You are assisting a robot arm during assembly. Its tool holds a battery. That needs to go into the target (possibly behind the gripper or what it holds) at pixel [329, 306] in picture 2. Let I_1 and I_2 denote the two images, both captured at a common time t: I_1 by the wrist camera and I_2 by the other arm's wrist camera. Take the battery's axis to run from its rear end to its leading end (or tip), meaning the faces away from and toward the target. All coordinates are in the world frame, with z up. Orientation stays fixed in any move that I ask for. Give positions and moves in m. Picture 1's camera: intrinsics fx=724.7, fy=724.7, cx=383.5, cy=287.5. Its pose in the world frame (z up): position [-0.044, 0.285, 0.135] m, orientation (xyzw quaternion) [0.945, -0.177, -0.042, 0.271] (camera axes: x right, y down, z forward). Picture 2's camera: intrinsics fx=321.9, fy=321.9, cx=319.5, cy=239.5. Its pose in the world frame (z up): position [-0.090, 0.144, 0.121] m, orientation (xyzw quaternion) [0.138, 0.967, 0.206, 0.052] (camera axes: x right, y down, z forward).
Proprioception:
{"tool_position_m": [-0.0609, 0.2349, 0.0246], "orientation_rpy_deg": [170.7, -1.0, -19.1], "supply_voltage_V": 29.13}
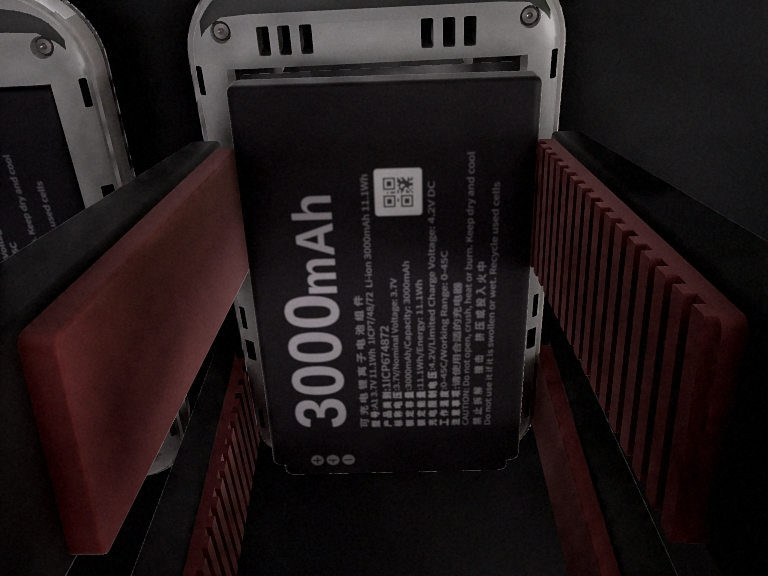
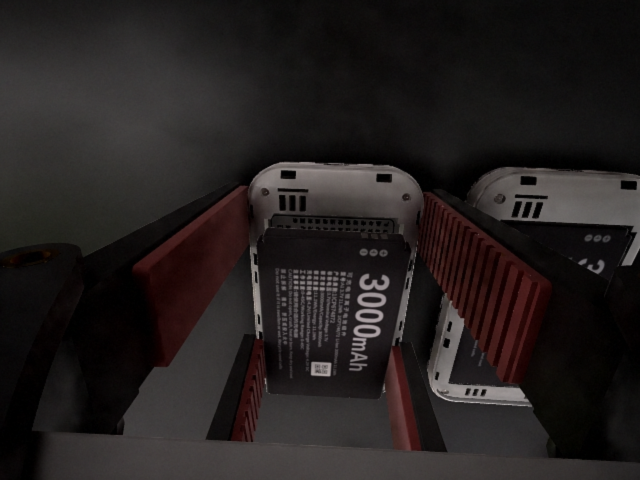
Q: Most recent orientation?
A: [170.7, -1.0, -19.1]
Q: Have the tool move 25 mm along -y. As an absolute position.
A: [-0.0609, 0.2099, 0.0246]
